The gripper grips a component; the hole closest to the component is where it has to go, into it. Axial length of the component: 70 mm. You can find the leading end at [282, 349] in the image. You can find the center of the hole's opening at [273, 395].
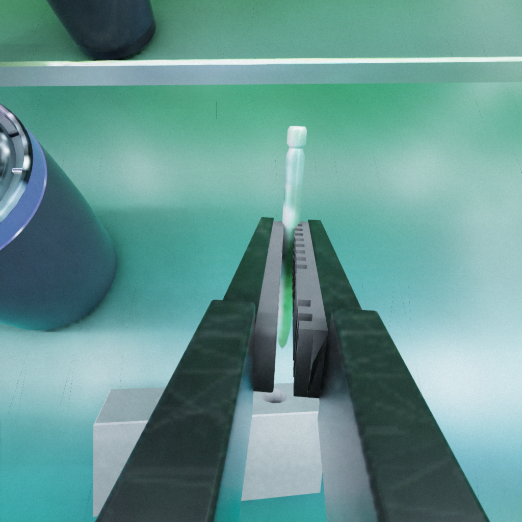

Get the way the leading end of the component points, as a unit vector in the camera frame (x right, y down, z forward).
[-0.03, 0.90, 0.43]

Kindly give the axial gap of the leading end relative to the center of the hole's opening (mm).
16.9 mm

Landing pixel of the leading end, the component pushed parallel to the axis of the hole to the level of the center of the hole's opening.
[278, 396]

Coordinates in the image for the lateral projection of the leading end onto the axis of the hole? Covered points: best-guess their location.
[277, 348]

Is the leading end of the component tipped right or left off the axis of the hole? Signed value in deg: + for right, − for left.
1

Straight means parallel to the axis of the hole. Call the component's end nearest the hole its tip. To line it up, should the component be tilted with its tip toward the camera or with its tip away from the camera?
Tilt it 18° with its tip toward the camera.

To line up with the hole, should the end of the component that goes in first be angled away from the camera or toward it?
toward

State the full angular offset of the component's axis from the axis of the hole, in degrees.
18°

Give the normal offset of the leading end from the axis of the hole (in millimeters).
1.6 mm
